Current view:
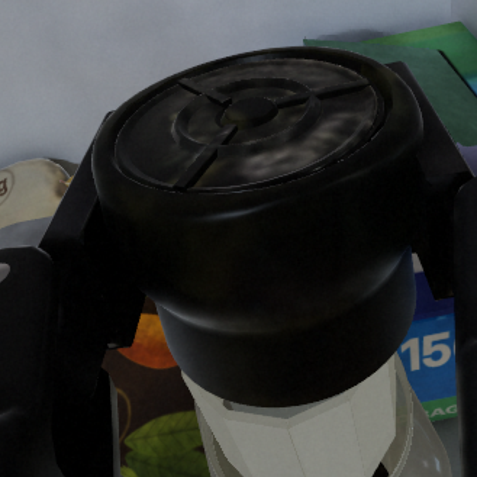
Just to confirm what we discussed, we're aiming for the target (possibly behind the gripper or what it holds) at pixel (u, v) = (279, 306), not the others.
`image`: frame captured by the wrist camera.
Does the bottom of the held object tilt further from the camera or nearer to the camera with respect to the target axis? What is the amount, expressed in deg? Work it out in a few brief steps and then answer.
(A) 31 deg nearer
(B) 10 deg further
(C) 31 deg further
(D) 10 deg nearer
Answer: If it were straight, the held object would be seen about 34° from end-on
It's seen about 44° from end-on
Its tail end leans 44 - 34 = 10° further from the camera, so its bottom points nearer to the camera
Final answer: D
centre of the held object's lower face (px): (287, 289)
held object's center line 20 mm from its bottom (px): (267, 203)
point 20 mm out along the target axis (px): (259, 239)
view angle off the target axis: 33 deg
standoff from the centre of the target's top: 4.3 mm
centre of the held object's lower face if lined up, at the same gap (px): (275, 293)
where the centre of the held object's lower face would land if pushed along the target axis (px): (290, 302)
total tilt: 10 deg
